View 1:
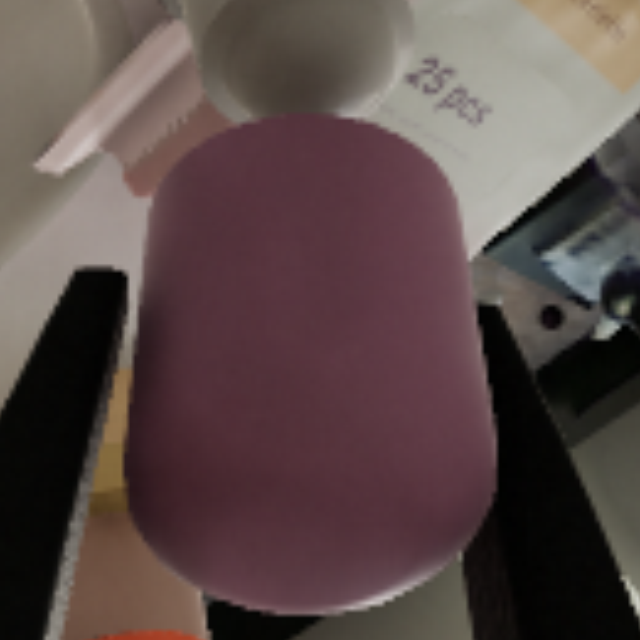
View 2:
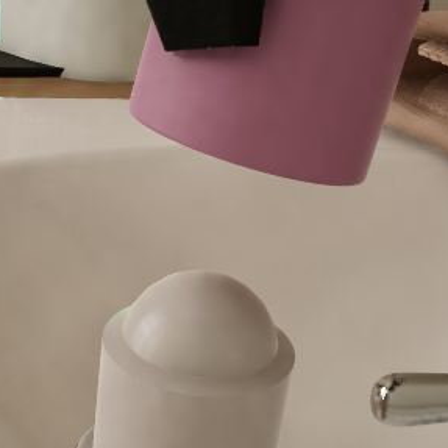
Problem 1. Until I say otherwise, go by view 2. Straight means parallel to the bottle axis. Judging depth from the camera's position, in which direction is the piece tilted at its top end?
Away from the camera's position
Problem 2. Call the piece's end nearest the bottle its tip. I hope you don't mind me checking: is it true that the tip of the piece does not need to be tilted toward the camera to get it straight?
Yes
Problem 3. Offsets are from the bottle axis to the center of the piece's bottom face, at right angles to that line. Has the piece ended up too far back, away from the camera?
Yes
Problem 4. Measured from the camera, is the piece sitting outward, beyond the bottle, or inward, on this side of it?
Outward
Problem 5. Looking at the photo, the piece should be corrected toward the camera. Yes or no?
Yes
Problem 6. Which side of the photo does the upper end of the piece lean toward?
The right.
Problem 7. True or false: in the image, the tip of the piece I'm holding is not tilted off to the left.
False
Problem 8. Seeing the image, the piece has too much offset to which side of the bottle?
The right
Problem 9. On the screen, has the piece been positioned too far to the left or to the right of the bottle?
It has been positioned too far to the right.
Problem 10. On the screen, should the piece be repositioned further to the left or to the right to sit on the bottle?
It should be repositioned further to the left.
